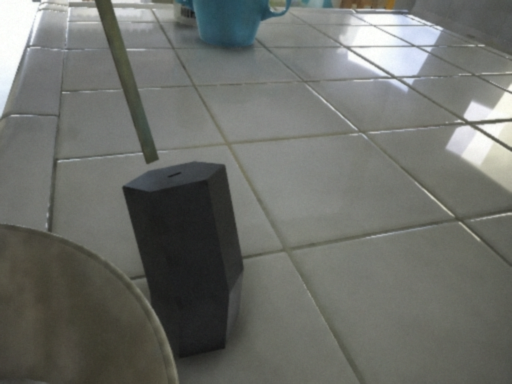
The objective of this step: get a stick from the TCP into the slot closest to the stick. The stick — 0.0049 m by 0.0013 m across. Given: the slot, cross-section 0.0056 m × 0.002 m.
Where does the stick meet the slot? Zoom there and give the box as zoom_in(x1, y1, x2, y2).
zoom_in(110, 80, 230, 200)
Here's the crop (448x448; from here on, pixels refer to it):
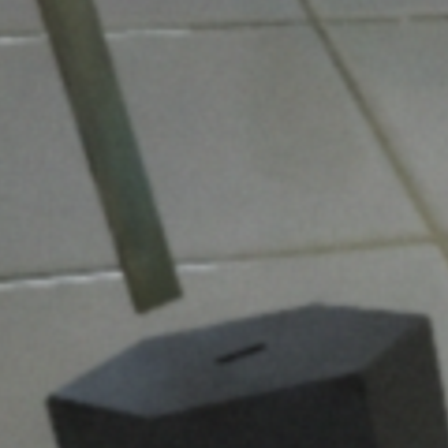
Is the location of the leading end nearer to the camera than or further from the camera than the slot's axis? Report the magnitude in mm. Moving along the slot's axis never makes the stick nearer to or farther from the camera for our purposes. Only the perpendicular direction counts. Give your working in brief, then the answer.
Leading end at (159, 304), slot at (241, 353)
Gap along the axis ≈ 5.0 mm
Pushed straight in, it lands at (171, 355)
Its miss has a component of 13.1 px further from the camera
Scale that way ≈ 2.4 px/mm
Offset = 13.1 / 2.4 = 5.5 mm
=> 5.5 mm further
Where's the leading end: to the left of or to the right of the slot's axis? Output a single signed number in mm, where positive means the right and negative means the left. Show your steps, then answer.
Leading end at (159, 304), slot at (241, 353)
Gap along the axis ≈ 5.0 mm
Pushed straight in, it lands at (171, 355)
Its miss has a component of 68.5 px to the left
Scale that way ≈ 10.84 px/mm
Offset = 68.5 / 10.84 = 6.3 mm
=> -6.3
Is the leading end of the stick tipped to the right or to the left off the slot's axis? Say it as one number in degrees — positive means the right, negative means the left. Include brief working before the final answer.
Leading end at (159, 304)
20 mm back along its center line: (95, 96)
If it were straight, that would be at (109, 91)
The difference has a component of 14.4 px to the left
At about 11.42 px/mm, that's 14.4 / 11.42 = 1.3 mm
Its back end leans asin(1.3 / 20) = 4° that way, so its leading end points to the right
=> 4
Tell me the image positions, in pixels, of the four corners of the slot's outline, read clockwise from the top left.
(210, 361), (260, 344), (272, 346), (222, 363)
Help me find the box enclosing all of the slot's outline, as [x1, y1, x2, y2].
[210, 344, 272, 363]
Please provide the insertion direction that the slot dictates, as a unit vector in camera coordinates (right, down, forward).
[0.15, 0.94, 0.30]
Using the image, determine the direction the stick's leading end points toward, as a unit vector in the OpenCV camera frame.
[0.19, 0.91, 0.38]
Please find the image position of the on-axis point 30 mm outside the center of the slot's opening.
(168, 25)
